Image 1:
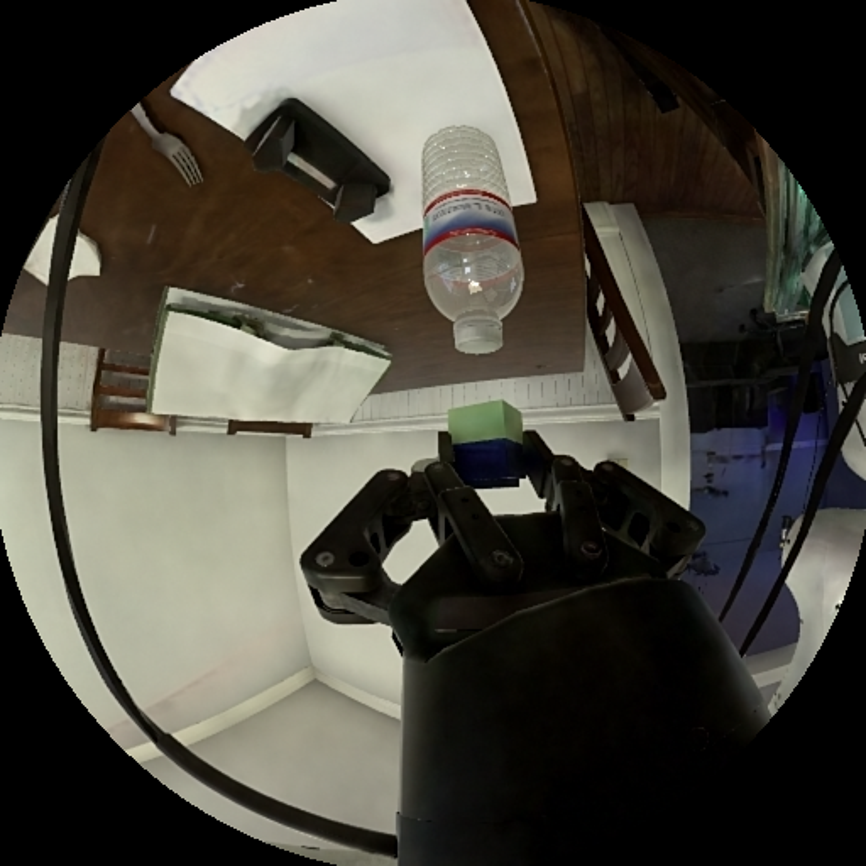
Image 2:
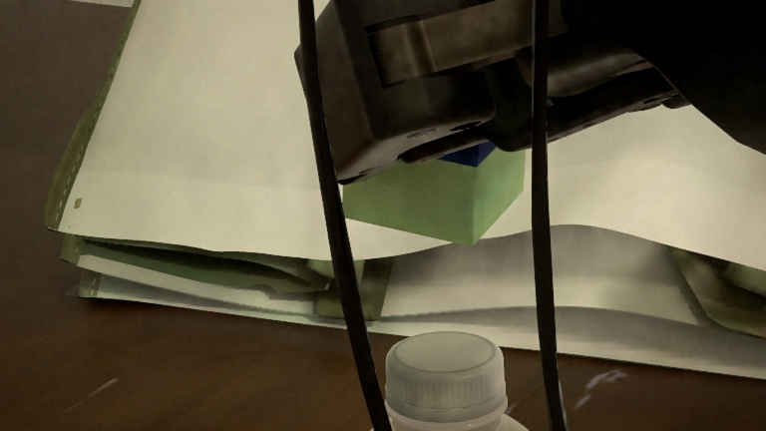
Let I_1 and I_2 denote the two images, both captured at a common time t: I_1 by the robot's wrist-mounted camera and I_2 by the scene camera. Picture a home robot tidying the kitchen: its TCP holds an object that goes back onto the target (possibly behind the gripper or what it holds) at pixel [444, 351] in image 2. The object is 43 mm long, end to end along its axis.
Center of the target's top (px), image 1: (479, 347)
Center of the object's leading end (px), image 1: (486, 410)
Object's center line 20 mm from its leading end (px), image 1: (488, 446)
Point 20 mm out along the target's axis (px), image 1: (481, 380)
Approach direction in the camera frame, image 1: [-0.02, -1.00, 0.06]
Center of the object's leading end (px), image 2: (434, 204)
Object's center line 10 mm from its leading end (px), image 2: (435, 164)
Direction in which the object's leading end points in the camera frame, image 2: [-0.03, 0.90, 0.44]
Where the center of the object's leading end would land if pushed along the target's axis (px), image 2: (438, 354)
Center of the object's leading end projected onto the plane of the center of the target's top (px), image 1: (482, 346)

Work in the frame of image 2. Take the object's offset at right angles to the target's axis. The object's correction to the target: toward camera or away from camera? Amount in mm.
Away from camera, 1.7 mm.

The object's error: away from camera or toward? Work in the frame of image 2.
Toward the camera.

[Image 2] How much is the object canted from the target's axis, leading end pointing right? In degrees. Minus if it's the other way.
-3.8

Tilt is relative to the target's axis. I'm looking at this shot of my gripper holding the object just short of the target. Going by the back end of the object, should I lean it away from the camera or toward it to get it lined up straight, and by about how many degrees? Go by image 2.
Away from the camera, 6.4°

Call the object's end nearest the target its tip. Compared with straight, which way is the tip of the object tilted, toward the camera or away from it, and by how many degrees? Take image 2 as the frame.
Away from the camera, 6.4°

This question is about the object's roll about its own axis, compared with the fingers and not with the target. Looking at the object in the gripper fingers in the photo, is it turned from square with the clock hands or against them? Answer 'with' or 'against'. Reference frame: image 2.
against

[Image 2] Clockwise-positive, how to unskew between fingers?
+33.1°

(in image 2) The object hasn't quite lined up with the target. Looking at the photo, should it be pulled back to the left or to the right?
It should be pulled back to the right.

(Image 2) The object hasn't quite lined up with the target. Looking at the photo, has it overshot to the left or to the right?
It has overshot to the left.

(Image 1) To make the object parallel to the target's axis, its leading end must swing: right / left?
Right

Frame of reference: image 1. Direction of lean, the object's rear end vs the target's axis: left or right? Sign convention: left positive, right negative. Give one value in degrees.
-1.6
